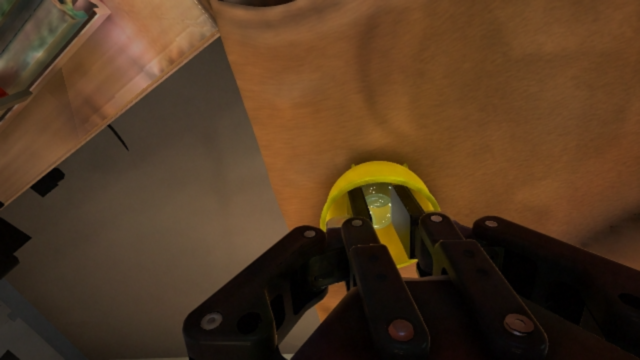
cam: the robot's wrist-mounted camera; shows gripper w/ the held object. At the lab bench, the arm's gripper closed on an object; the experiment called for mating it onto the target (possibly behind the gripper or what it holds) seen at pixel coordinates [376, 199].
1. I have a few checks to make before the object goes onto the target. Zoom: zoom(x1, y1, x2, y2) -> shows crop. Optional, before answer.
zoom(310, 150, 410, 250)
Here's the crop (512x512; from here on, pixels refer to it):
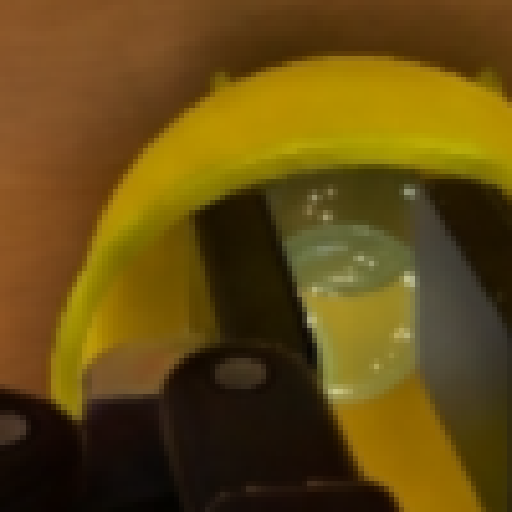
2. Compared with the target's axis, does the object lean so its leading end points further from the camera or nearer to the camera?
further
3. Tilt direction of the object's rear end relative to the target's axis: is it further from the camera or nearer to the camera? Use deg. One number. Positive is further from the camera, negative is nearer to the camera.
-10
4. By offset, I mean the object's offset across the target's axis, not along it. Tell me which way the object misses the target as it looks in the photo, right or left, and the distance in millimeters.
Left, 1.5 millimeters
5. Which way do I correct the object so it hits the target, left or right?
right
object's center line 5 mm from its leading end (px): (341, 326)
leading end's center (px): (332, 304)
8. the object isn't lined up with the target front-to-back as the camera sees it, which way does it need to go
forward, toward the camera
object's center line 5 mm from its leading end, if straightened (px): (335, 334)
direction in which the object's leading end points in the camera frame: [-0.03, -0.36, 0.93]
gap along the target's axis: 5.6 mm
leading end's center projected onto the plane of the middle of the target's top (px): (329, 273)
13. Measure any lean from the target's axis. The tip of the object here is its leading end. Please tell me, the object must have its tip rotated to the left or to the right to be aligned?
To the right.
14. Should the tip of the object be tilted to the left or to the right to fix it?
The tip should be tilted to the right.
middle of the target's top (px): (341, 251)
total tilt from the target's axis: 13°
